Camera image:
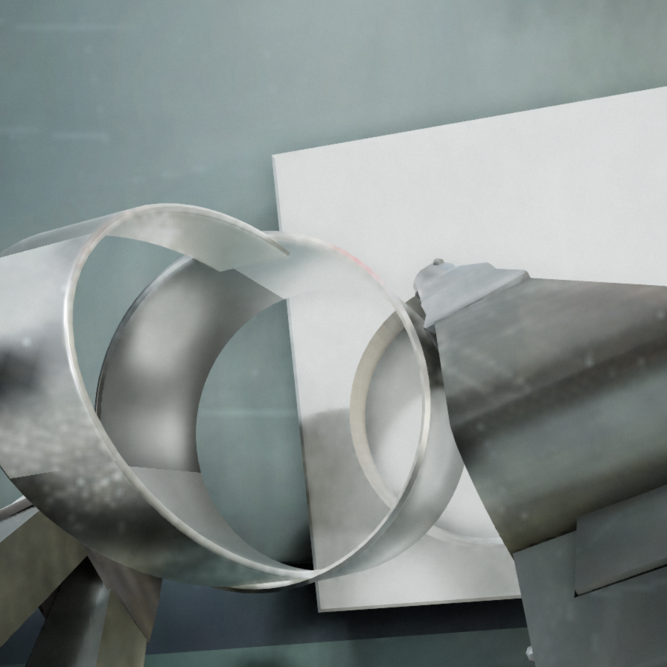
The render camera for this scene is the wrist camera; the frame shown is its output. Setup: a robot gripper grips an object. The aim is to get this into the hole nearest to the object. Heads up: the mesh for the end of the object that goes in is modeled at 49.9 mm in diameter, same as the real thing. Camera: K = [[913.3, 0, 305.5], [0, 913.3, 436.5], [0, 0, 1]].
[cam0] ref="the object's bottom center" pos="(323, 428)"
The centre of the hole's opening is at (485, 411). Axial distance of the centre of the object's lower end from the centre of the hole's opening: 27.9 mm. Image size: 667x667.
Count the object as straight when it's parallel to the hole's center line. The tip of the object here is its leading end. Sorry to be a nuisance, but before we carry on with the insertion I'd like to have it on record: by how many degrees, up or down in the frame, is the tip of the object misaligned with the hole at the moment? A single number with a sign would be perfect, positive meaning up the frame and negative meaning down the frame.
-3°
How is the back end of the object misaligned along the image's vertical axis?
Tilted up
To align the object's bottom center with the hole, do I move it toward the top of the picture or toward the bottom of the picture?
Up
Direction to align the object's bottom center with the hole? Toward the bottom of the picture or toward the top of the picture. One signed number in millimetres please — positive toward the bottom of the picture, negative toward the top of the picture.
-4.1
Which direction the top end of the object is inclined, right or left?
It is inclined to the left.
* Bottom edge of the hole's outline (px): (485, 548)
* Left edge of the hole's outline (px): (349, 412)
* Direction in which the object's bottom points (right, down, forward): [0.34, 0.08, 0.94]
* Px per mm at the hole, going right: 5.2
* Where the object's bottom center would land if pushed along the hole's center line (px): (348, 432)
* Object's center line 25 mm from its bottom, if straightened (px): (291, 423)
